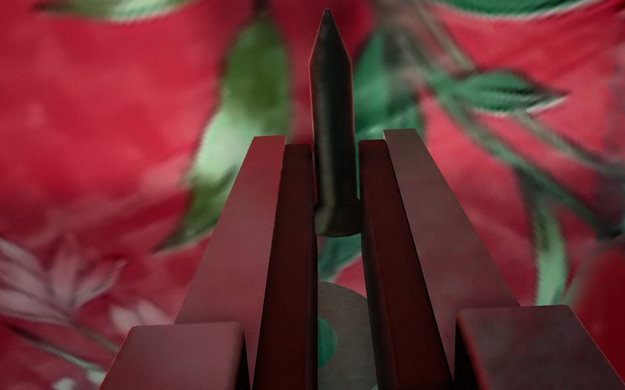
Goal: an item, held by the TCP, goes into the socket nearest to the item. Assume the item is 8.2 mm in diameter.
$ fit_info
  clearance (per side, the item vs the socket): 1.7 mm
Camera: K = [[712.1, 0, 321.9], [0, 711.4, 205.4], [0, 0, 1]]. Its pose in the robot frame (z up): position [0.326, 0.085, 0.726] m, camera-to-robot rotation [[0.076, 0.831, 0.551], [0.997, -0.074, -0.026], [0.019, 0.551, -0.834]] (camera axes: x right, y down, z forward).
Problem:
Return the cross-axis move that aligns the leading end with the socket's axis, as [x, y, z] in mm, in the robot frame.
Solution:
[-0.2, -6.5, 0.1]
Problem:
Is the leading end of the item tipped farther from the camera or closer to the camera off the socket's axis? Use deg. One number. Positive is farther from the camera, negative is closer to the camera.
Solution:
-8
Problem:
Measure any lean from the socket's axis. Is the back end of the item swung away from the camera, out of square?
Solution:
Yes
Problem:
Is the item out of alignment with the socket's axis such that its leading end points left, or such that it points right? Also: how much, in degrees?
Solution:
0°
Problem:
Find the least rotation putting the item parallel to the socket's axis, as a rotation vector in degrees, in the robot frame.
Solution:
[0, 8, 0]
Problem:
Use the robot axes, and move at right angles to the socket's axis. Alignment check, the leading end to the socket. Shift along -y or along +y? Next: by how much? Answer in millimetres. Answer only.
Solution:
-y, 6.5 mm
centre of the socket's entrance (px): (294, 342)
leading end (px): (338, 221)
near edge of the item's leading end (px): (341, 237)
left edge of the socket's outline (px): (250, 345)
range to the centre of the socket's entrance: 9.5 cm
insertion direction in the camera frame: [0.05, 0.83, 0.55]
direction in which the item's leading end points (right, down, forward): [0.06, 0.90, 0.42]
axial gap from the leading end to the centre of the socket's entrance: 18.8 mm
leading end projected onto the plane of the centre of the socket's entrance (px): (343, 339)
